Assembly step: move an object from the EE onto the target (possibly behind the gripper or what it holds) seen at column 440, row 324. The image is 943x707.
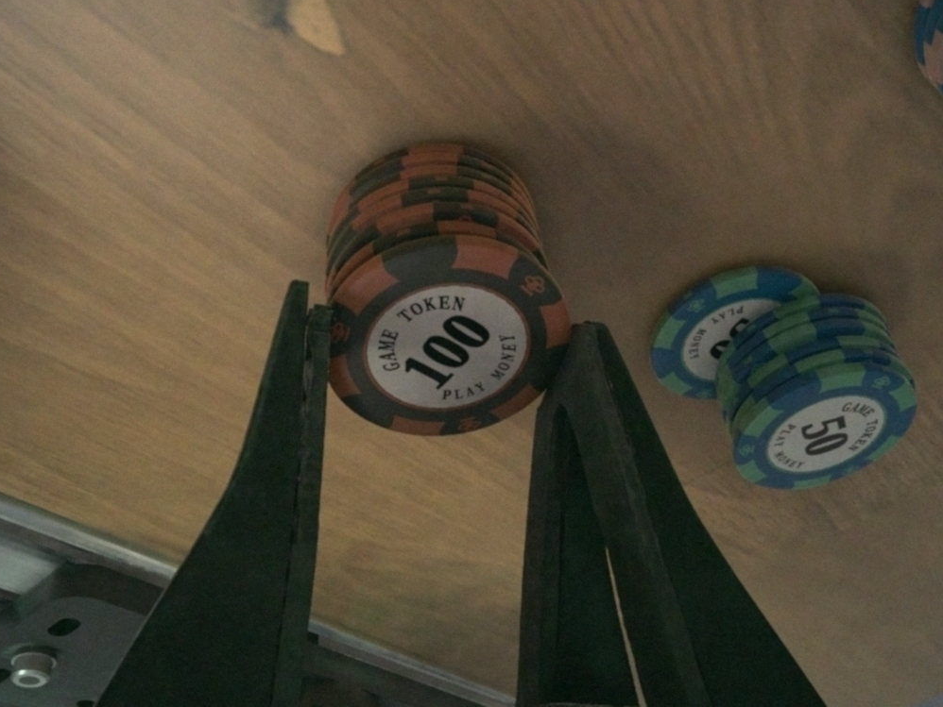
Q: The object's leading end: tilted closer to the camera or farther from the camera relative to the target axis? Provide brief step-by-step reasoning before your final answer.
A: Leading end at (445, 337)
10 mm back along its center line: (452, 380)
If it were straight, that would be at (452, 383)
The difference has a component of 2.8 px closer to the camera
At about 4.48 px/mm, that's 2.8 / 4.48 = 0.6 mm
Its tail end leans asin(0.6 / 10) = 3° that way, so its leading end points farther from the camera
Answer: Farther
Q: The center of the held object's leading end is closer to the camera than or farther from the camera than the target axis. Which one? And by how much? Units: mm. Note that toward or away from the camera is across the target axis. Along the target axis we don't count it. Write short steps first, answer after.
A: Leading end at (445, 337), target at (440, 324)
Gap along the axis ≈ 10.0 mm
Pushed straight on, it lands at (439, 296)
Its miss has a component of 27.7 px closer to the camera
Scale that way ≈ 4.32 px/mm
Offset = 27.7 / 4.32 = 6.4 mm
Answer: 6.4 mm closer
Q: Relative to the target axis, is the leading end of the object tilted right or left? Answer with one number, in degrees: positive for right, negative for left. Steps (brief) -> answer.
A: Leading end at (445, 337)
10 mm back along its center line: (452, 380)
If it were straight, that would be at (452, 383)
The difference has a component of 1.2 px right
At about 6.61 px/mm, that's 1.2 / 6.61 = 0.2 mm
Its tail end leans asin(0.2 / 10) = 1° that way, so its leading end points left
Answer: -1
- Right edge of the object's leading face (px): (567, 317)
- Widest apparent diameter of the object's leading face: 249 px
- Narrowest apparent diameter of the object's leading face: 189 px
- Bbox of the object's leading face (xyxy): [319, 232, 567, 424]
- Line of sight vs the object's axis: 41 degrees
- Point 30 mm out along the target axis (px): (461, 461)
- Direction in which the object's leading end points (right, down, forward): [-0.13, -0.65, 0.75]
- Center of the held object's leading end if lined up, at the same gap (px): (446, 365)
